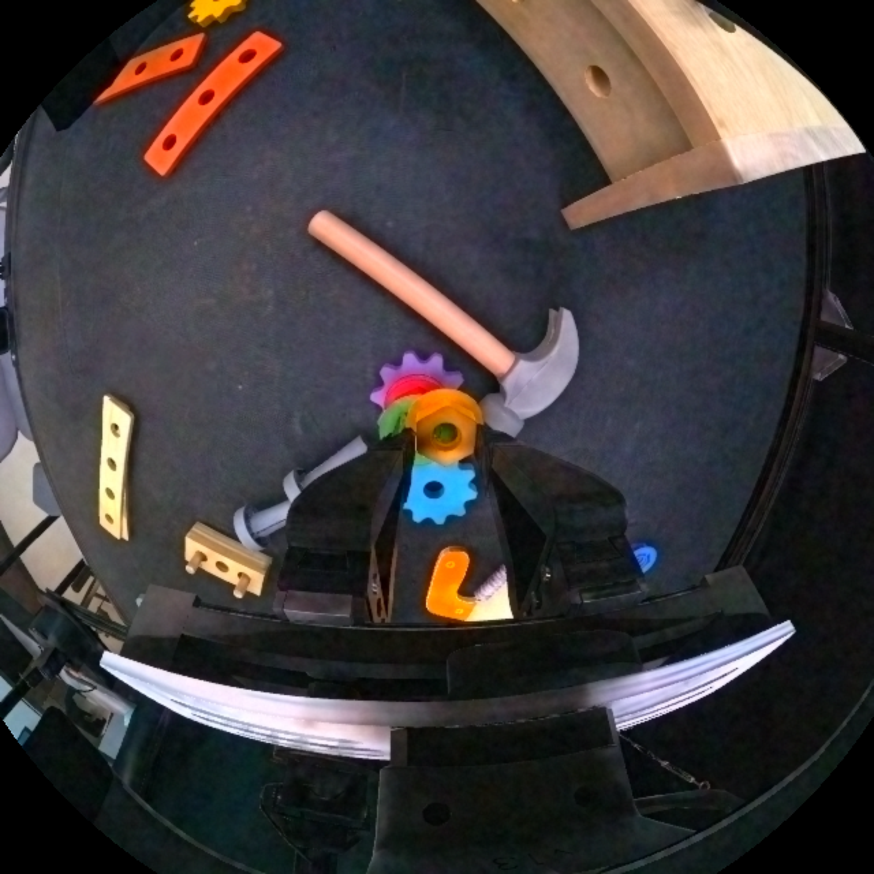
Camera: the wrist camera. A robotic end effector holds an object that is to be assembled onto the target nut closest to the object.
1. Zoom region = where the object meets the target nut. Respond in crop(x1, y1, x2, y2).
crop(330, 300, 570, 540)
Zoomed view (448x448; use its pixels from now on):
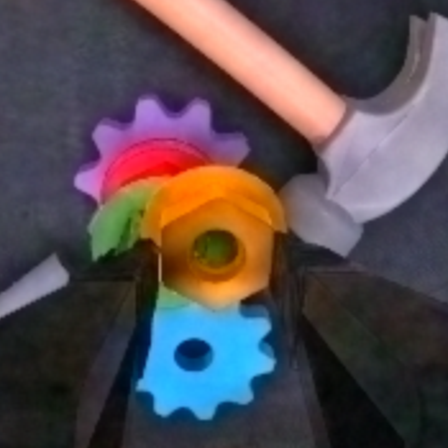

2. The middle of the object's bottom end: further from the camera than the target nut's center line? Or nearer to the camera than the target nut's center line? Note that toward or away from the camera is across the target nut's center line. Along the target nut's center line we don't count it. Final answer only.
nearer

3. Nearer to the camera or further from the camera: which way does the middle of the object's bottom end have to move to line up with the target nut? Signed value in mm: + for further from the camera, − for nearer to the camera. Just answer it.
4

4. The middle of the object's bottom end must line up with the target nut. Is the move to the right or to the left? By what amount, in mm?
left, 12 mm

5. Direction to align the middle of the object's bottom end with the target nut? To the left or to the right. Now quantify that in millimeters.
left, 12 mm

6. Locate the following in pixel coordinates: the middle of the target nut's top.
(162, 247)

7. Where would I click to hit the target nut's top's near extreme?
(159, 178)

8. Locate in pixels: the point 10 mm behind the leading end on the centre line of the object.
(216, 252)

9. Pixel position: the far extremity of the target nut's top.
(165, 311)

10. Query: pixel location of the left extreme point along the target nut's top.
(90, 249)

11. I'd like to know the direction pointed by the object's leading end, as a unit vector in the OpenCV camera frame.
[-0.03, -0.41, 0.91]

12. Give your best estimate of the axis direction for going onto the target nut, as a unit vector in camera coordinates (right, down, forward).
[-0.02, -0.41, 0.91]

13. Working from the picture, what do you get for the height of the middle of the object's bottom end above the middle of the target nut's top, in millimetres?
3 mm

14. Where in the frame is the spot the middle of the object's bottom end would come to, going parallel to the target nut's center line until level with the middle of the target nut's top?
(213, 230)

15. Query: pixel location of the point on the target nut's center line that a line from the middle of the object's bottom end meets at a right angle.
(162, 252)
